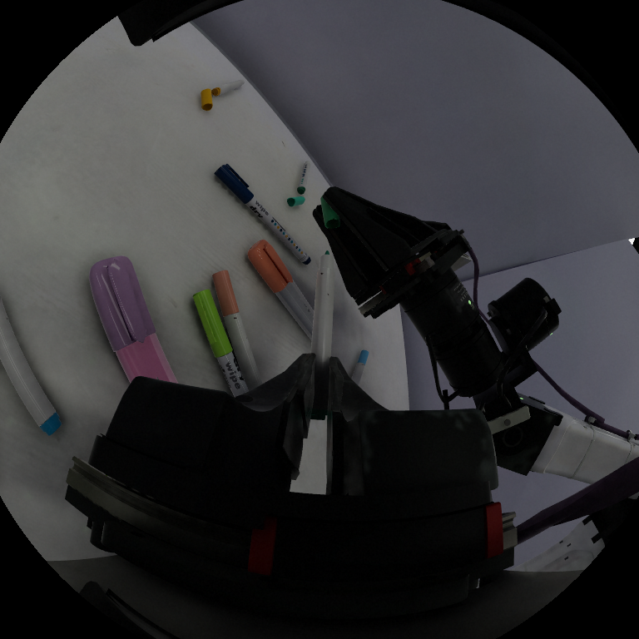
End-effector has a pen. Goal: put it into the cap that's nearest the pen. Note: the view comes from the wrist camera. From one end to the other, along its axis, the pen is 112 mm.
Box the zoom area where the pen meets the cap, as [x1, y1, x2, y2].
[270, 200, 380, 310]
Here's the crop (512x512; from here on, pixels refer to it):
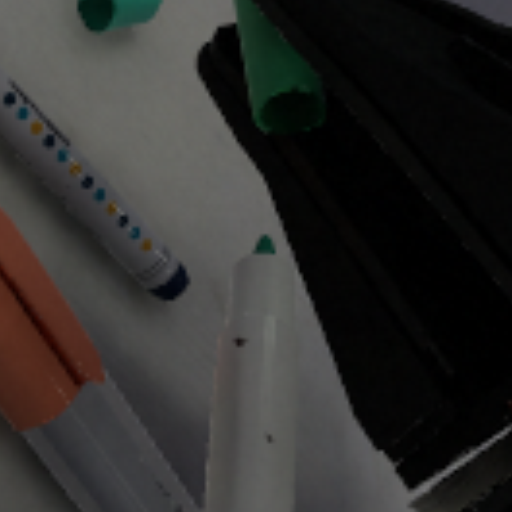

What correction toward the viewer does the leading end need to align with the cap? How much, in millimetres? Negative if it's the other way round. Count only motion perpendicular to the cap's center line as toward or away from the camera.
2.0

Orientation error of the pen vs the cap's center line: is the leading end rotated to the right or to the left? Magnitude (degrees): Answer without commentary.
10° right

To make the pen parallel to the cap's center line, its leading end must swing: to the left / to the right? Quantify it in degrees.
10° left
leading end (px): (265,236)
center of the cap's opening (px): (291,111)
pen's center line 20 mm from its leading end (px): (258,346)
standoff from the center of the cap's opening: 22.9 mm
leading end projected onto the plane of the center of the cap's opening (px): (247,127)
